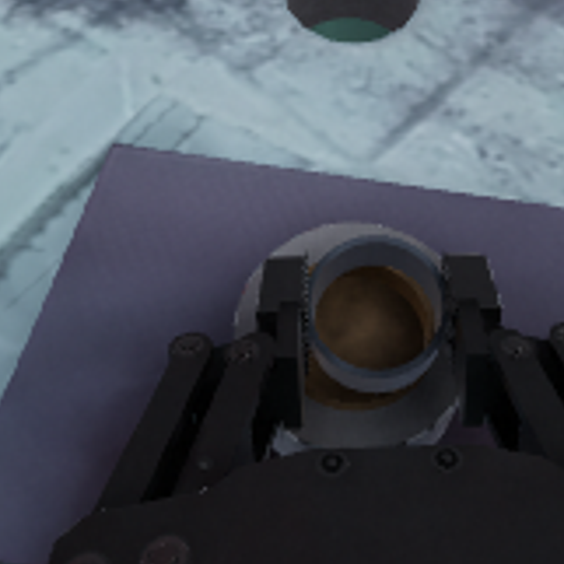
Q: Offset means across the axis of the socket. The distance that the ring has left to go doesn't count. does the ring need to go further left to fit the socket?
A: yes

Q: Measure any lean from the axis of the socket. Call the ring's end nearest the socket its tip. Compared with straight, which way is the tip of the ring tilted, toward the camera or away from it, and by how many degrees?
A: Away from the camera, 6.5°
